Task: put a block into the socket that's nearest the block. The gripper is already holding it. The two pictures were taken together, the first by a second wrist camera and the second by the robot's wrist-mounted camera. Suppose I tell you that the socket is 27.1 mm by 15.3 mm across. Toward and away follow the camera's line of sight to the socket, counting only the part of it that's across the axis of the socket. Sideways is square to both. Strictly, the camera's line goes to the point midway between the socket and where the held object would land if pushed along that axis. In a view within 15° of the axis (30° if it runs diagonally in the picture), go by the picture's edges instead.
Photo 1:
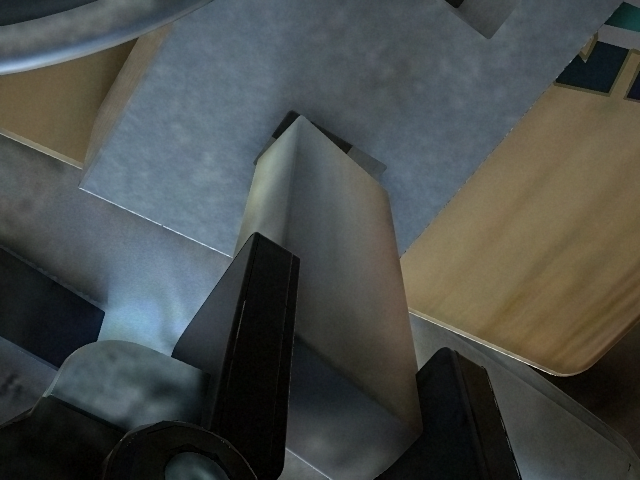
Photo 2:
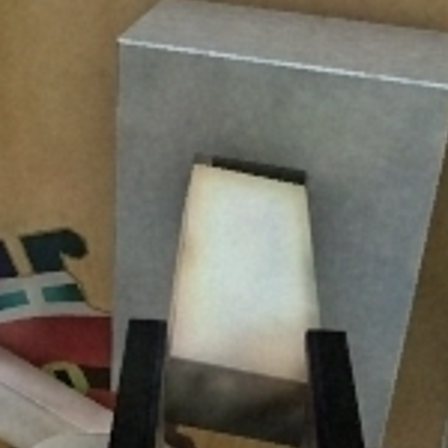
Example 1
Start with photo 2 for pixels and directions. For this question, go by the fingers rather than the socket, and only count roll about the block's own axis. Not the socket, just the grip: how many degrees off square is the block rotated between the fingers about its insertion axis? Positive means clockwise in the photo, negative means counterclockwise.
9°

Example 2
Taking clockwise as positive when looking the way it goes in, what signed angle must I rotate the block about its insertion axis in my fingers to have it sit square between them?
-9°

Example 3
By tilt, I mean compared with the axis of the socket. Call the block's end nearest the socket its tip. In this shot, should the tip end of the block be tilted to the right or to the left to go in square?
It should be tilted to the right.

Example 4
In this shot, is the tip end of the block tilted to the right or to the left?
It's tilted to the left.

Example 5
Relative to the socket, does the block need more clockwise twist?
No.
